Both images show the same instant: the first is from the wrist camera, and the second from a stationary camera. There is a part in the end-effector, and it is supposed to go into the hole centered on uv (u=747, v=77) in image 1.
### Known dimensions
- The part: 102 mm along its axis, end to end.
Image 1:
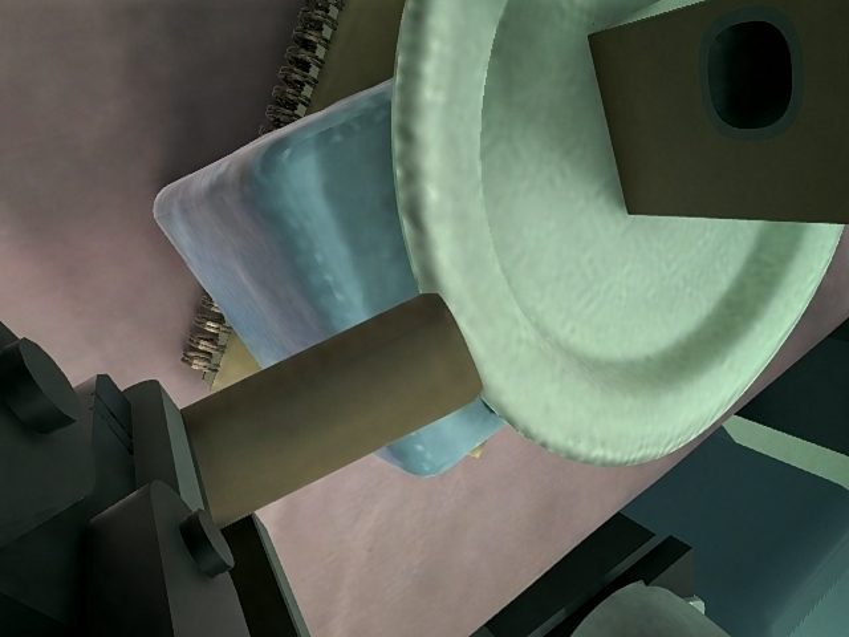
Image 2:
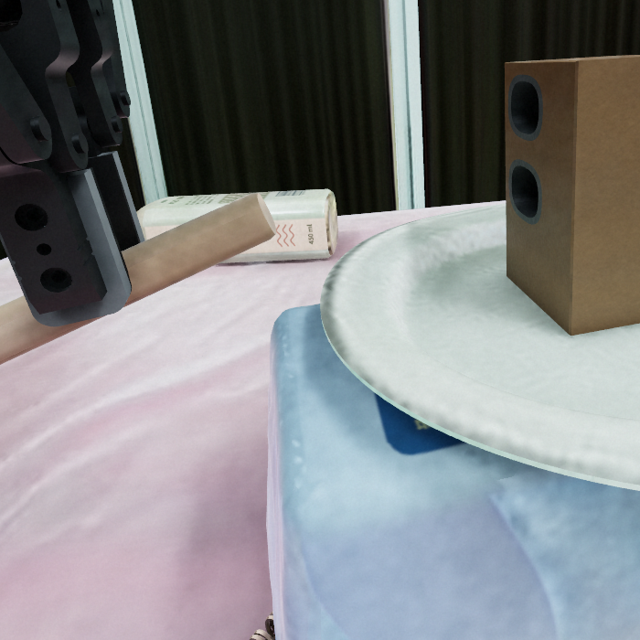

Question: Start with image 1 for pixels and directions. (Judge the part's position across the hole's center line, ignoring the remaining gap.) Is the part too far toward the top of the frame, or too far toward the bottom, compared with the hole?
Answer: Too far toward the bottom

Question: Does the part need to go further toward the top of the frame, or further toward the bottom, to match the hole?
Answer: Further toward the top

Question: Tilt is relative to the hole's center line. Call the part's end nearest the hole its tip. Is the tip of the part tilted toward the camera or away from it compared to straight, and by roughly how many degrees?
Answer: Toward the camera, 18°

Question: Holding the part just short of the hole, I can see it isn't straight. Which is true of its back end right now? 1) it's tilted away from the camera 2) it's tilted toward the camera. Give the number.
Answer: 1
